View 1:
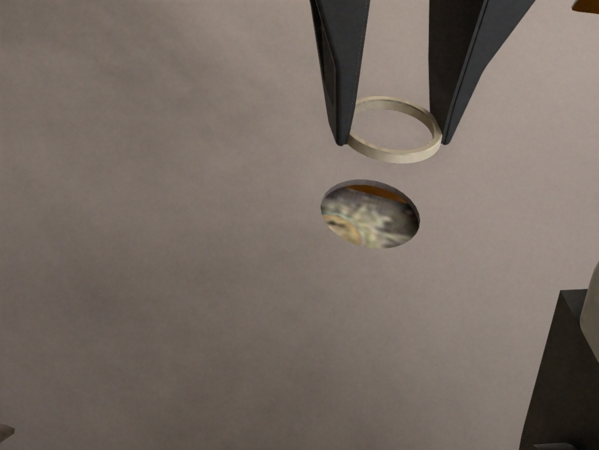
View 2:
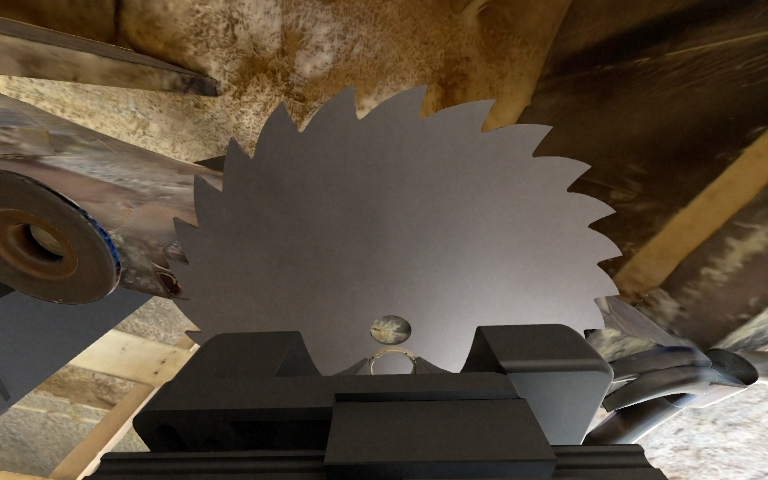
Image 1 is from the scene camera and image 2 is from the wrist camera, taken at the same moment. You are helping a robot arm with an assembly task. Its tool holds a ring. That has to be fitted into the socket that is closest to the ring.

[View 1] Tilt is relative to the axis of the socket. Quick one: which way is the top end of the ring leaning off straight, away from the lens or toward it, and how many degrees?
Away from the lens, 6°

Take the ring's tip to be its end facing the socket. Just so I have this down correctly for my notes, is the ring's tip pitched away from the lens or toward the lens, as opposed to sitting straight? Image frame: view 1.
Toward

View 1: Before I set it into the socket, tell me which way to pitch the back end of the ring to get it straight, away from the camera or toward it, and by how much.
Toward the camera by 6°

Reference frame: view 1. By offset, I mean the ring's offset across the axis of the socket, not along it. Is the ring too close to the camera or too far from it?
Too far

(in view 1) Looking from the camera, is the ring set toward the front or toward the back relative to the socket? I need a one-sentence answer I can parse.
It is set toward the back.

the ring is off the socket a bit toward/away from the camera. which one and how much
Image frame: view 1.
away, 2.8 mm

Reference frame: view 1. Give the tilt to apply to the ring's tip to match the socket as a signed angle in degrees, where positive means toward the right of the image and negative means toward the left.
-2°

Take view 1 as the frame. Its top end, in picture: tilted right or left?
left

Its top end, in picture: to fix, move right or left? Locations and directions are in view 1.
right
